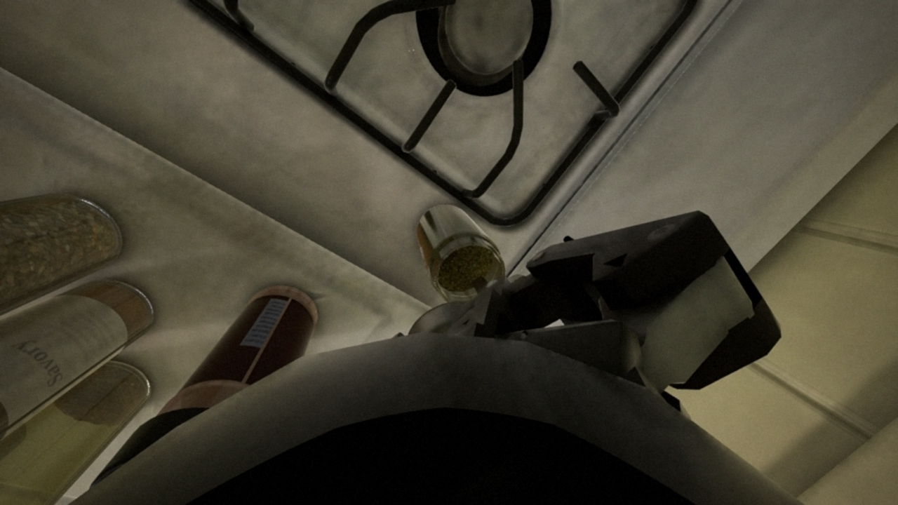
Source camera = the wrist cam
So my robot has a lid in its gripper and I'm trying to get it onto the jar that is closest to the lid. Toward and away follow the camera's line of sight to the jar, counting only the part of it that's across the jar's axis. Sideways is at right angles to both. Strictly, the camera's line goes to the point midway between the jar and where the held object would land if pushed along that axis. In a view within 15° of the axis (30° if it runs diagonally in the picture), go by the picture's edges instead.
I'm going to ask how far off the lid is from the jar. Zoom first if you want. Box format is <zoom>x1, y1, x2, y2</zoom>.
<zoom>330, 190, 570, 430</zoom>
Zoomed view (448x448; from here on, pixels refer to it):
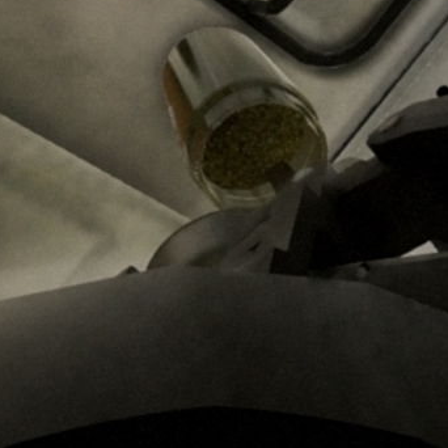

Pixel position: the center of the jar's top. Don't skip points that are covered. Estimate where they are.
[263, 161]

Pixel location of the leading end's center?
[234, 285]

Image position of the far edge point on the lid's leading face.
[263, 347]

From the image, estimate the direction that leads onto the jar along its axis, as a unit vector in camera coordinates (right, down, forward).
[-0.18, -0.36, 0.92]

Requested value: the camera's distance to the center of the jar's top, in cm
17.3 cm

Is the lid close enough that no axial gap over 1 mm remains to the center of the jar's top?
no

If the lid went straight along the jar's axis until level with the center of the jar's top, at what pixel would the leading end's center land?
[211, 213]

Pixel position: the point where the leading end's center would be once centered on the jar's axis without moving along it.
[297, 223]

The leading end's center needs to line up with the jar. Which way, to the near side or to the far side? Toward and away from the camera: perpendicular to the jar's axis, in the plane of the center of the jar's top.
near side

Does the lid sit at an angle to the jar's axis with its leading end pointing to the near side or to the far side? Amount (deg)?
near side, 1°
